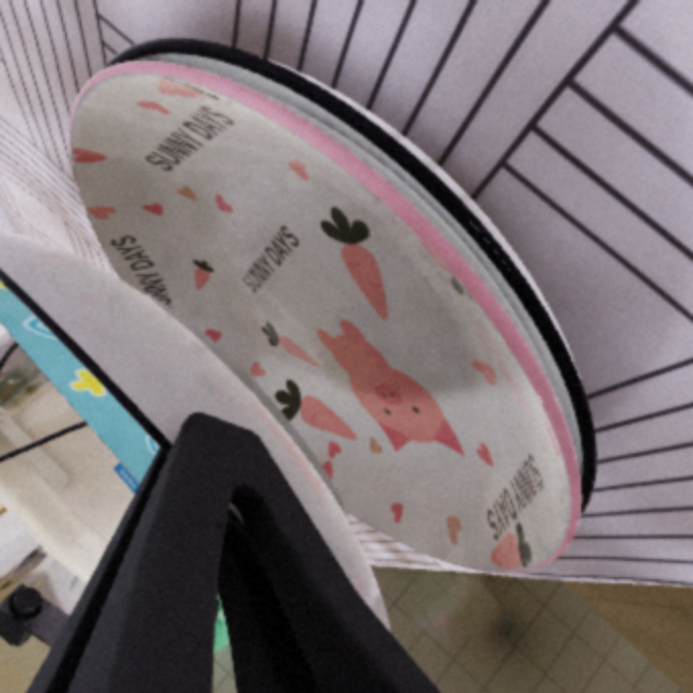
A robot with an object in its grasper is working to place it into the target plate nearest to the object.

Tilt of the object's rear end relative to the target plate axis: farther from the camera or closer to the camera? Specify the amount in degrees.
0°

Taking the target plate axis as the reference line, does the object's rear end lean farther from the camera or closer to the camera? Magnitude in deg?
0°

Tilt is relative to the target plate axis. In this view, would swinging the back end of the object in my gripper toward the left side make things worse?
Yes

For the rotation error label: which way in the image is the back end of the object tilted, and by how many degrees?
Left, 4°

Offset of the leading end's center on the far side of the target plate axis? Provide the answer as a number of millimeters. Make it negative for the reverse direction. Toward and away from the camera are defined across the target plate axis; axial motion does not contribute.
9.0

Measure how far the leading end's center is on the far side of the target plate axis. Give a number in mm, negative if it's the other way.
9.0

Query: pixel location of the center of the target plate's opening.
(278, 373)

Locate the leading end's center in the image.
(227, 426)

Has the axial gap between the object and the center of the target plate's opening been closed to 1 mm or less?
no

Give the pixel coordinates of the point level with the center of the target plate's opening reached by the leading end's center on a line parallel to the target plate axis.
(272, 380)

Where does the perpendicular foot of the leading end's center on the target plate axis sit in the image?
(230, 421)
